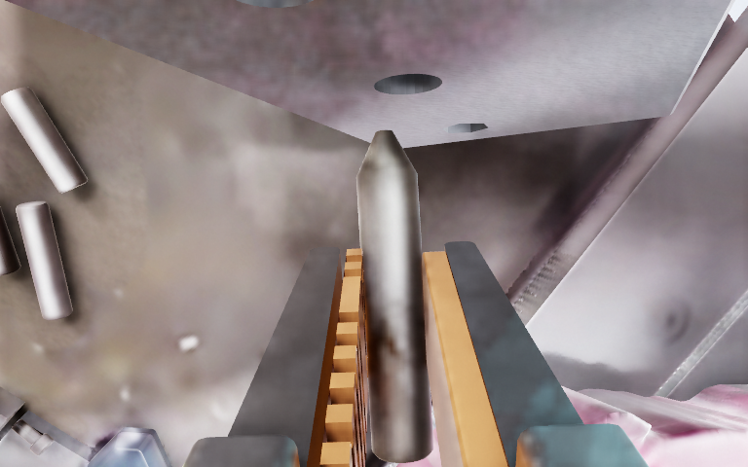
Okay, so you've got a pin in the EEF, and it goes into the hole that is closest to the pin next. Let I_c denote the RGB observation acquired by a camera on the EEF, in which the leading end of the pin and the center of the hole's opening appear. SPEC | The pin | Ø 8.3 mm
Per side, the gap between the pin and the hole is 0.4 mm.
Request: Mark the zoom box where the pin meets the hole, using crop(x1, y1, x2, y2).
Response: crop(180, 30, 530, 380)
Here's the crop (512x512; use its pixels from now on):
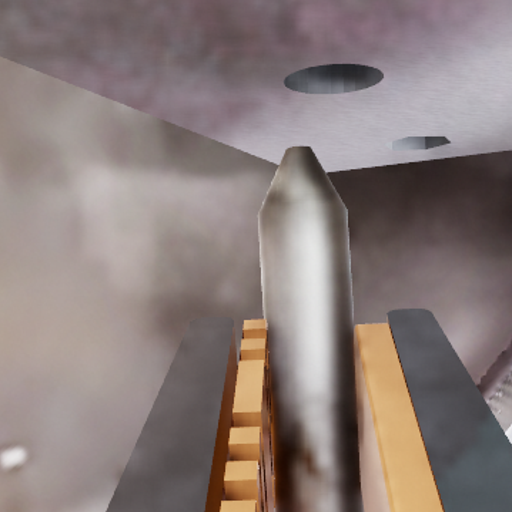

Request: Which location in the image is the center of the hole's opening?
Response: [333, 80]

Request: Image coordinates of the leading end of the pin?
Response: [298, 148]

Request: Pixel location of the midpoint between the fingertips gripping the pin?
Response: [313, 391]

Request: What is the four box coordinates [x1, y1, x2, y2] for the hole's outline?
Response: [283, 63, 383, 94]

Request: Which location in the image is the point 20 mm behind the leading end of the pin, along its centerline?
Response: [311, 360]

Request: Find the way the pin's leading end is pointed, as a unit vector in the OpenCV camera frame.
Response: [-0.06, -1.00, 0.03]

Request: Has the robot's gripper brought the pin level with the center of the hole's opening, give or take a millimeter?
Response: no

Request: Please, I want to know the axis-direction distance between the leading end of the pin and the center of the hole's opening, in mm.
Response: 5.7

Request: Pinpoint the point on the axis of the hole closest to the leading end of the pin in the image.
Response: [336, 141]

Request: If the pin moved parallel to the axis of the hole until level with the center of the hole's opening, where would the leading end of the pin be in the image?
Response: [295, 89]

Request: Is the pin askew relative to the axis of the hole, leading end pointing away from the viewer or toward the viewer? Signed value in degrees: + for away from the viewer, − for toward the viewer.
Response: 1

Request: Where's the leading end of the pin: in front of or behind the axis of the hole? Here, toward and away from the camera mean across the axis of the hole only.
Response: behind
